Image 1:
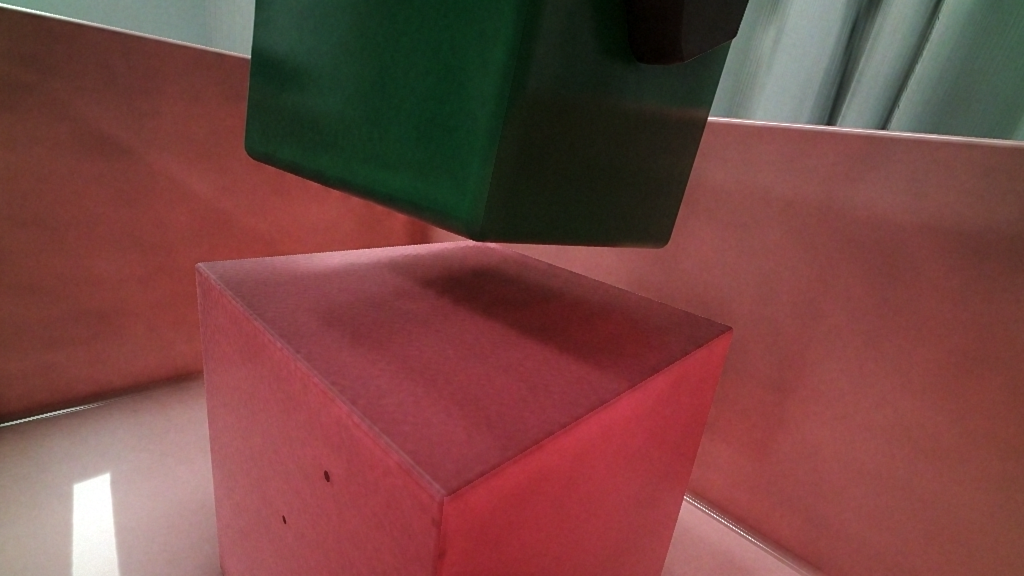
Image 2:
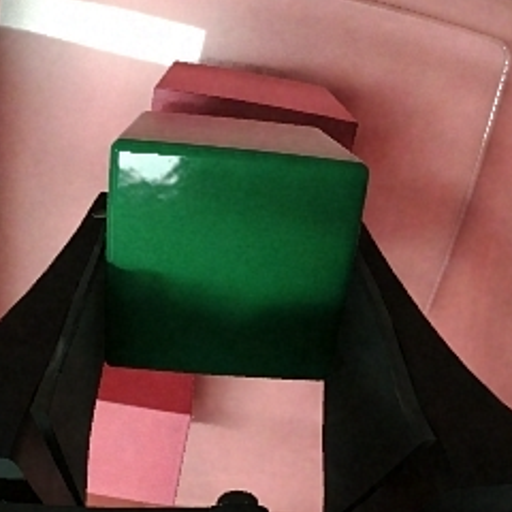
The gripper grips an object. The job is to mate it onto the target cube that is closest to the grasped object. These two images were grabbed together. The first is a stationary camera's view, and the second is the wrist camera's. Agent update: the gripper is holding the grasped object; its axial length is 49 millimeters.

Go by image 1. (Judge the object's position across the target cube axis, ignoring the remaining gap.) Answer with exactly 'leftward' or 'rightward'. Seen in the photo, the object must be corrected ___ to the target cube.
rightward
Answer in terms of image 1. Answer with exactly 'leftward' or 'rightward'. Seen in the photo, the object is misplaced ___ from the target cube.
leftward
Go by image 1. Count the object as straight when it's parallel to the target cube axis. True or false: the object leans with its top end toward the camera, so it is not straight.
False
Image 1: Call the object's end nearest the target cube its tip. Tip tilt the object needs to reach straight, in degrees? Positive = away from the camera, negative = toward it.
+3°
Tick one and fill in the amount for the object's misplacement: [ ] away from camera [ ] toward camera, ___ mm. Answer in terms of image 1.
Away from camera, 5.5 mm
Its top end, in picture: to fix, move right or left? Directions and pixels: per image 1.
left
